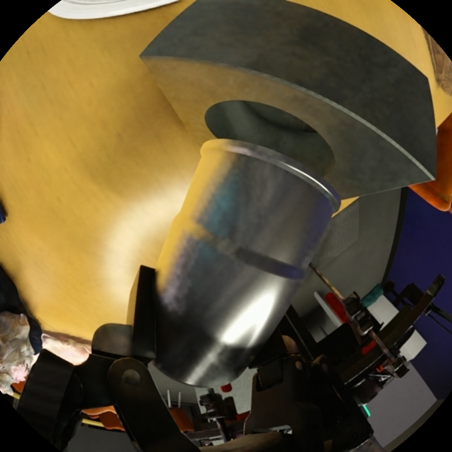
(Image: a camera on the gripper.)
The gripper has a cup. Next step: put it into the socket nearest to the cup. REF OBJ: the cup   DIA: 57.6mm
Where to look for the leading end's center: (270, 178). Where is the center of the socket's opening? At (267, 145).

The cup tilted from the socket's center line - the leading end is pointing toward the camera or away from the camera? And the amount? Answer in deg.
Toward, 0.5°
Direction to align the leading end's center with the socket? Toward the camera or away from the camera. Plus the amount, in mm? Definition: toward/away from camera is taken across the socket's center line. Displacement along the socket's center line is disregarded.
Away, 5 mm
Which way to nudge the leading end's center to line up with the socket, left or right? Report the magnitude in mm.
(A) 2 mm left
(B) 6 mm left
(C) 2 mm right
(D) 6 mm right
B
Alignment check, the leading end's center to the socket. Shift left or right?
Left
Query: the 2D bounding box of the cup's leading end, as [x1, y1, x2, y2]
[202, 138, 341, 209]
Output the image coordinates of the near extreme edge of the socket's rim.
(278, 108)
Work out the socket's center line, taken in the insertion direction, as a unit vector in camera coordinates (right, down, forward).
[0.40, -0.92, -0.06]
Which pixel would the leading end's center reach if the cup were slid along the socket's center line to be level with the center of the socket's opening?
(282, 147)
